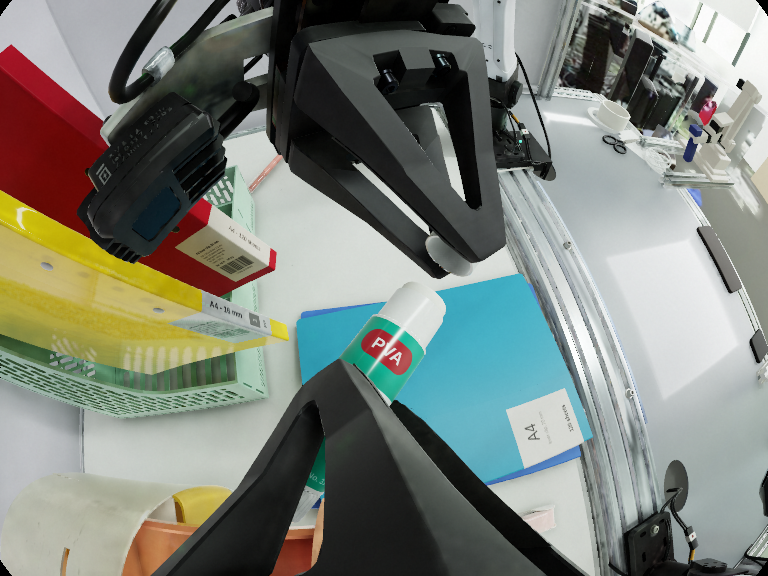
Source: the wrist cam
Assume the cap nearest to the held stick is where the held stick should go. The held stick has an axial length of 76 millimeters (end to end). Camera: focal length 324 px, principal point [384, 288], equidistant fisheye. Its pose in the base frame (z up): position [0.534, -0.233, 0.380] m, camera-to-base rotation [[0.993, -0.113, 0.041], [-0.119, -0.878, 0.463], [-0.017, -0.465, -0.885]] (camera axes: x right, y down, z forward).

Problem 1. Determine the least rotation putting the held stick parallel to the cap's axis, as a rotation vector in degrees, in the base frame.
[3, -3, -3]
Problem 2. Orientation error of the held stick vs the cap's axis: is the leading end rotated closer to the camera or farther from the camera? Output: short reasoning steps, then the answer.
Leading end at [425, 297]
20 mm back along its center line: [389, 348]
If it were straight, that would be at [385, 347]
The difference has a component of 1.1 px closer to the camera
At about 0.64 px/mm, that's 1.1 / 0.64 = 1.7 mm
Its tail end leans asin(1.7 / 20) = 5° that way, so its leading end points farther from the camera
Answer: farther
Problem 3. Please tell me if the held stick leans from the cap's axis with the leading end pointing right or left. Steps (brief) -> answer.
Leading end at [425, 297]
20 mm back along its center line: [389, 348]
If it were straight, that would be at [385, 347]
The difference has a component of 2.9 px right
At about 3.42 px/mm, that's 2.9 / 3.42 = 0.8 mm
Its tail end leans asin(0.8 / 20) = 2° that way, so its leading end points left
Answer: left
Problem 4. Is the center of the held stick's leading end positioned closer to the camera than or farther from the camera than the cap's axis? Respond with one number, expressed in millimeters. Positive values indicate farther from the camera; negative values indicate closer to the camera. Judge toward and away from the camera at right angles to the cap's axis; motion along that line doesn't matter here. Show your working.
Leading end at [425, 297], cap at [448, 256]
Gap along the axis ≈ 18.8 mm
Pushed straight in, it lands at [457, 257]
Its miss has a component of 5.2 px closer to the camera
Scale that way ≈ 1.48 px/mm
Offset = 5.2 / 1.48 = 3.5 mm
Answer: -3.5
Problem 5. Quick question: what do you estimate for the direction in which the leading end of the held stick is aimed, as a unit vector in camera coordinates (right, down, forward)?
[0.57, -0.71, 0.40]
